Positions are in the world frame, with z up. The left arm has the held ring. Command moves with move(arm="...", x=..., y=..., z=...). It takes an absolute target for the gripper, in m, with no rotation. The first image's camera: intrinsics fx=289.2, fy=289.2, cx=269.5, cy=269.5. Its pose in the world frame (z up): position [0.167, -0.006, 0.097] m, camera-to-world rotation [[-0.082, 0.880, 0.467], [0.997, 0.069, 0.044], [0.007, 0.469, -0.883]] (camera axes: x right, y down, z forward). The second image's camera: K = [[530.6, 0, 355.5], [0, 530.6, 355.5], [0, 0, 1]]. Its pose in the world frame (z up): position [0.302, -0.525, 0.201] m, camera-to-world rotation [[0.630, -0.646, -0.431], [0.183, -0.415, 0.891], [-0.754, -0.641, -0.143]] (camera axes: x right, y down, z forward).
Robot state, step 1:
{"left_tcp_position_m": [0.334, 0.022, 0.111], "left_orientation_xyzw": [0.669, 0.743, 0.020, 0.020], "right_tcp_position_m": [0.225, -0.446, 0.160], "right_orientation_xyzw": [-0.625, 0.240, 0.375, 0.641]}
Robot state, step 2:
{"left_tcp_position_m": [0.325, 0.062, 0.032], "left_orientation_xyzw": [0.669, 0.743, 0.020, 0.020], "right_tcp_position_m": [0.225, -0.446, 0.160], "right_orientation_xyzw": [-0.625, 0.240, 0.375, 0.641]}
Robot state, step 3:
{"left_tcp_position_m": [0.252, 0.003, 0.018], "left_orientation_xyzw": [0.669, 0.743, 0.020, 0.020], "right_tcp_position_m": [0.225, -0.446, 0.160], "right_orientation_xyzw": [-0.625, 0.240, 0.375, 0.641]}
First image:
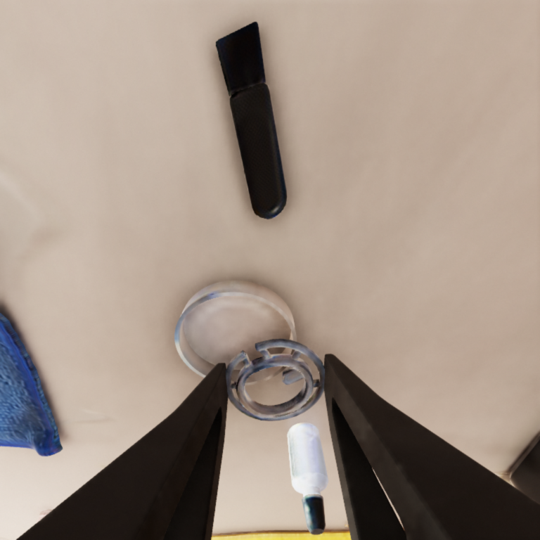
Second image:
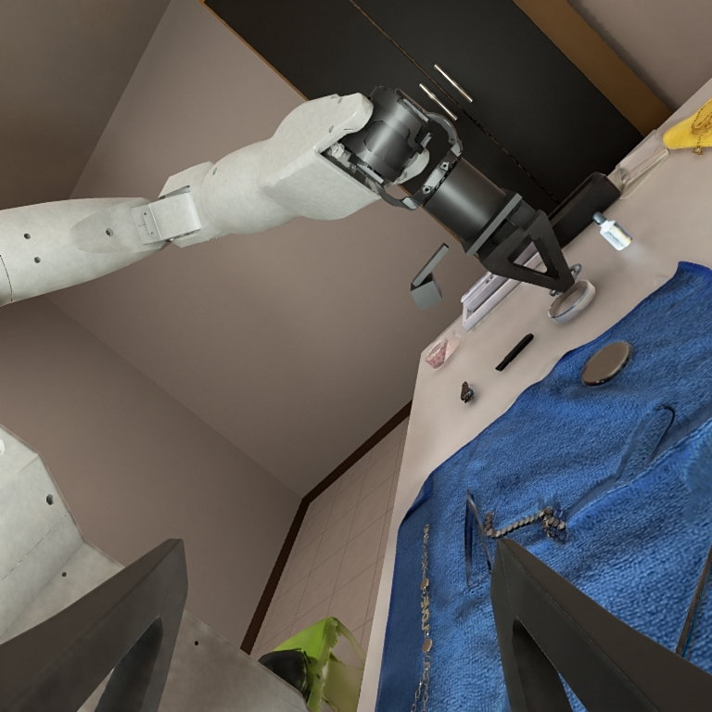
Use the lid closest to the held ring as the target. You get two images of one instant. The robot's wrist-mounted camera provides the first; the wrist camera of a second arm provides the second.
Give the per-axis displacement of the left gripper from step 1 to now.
[-0.082, -0.019, -0.093]
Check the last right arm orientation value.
[-0.625, 0.240, 0.375, 0.641]
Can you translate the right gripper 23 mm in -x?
move(arm="right", x=0.202, y=-0.446, z=0.160)
